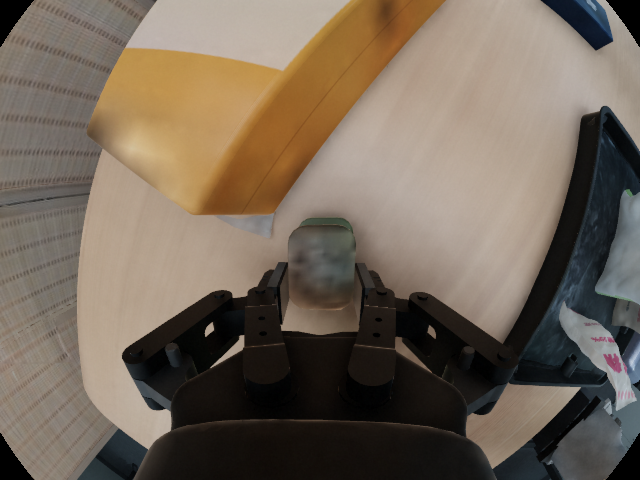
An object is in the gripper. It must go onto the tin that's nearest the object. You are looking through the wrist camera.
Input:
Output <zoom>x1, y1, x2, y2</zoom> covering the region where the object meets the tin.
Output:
<zoom>250, 190, 420, 360</zoom>
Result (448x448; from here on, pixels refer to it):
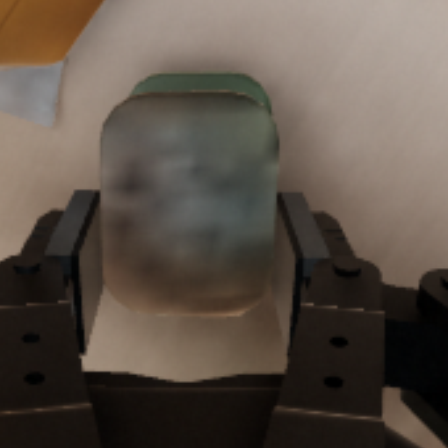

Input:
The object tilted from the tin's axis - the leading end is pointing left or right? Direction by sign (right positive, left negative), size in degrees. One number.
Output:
-4

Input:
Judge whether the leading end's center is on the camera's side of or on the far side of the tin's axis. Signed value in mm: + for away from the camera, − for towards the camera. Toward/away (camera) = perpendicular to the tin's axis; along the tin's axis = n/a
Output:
+0.1

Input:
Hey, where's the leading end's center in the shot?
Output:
[187, 206]

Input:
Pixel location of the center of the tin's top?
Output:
[196, 172]

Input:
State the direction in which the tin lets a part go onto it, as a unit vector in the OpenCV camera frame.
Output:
[0.08, -0.21, 0.97]

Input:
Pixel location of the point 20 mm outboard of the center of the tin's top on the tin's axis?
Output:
[191, 195]

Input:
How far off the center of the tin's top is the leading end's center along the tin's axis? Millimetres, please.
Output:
27.6 mm

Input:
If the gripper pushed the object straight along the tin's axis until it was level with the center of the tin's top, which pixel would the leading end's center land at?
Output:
[195, 172]
